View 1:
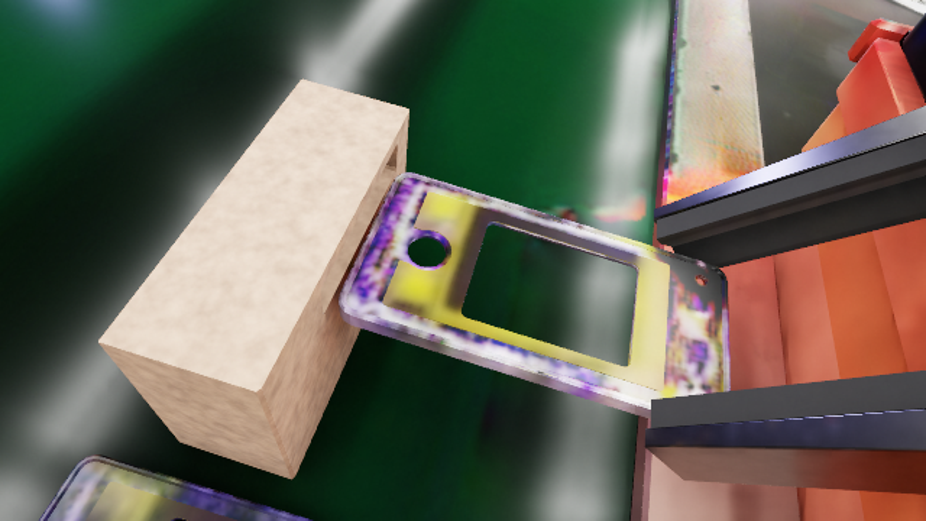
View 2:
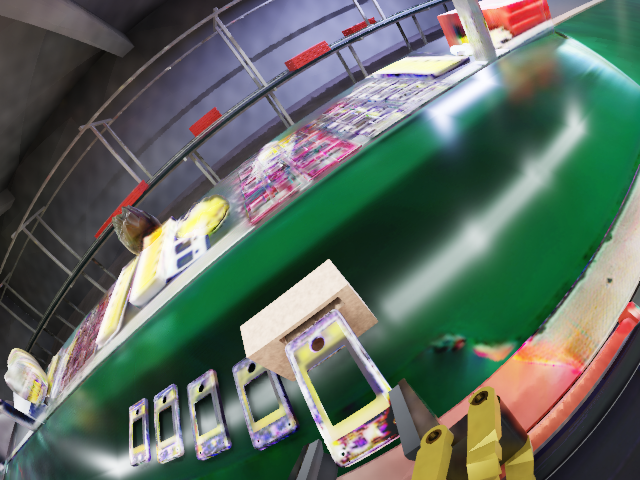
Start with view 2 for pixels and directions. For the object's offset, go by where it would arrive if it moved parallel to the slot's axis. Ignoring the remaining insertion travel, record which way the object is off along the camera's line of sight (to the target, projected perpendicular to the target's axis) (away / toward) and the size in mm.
Away, 3 mm
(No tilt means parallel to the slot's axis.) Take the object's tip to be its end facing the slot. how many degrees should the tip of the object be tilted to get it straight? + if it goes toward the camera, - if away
-2°
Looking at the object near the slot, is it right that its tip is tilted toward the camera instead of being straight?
Yes
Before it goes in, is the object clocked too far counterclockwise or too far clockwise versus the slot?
counterclockwise
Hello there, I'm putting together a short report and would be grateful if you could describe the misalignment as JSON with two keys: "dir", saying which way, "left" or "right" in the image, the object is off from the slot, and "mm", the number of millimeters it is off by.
{"dir": "left", "mm": 3}
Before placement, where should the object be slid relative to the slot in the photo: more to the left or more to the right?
It should be slid more to the right.
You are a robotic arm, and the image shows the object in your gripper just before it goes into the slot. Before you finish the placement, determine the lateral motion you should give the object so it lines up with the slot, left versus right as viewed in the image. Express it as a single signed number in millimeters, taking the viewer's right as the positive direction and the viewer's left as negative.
+3 mm
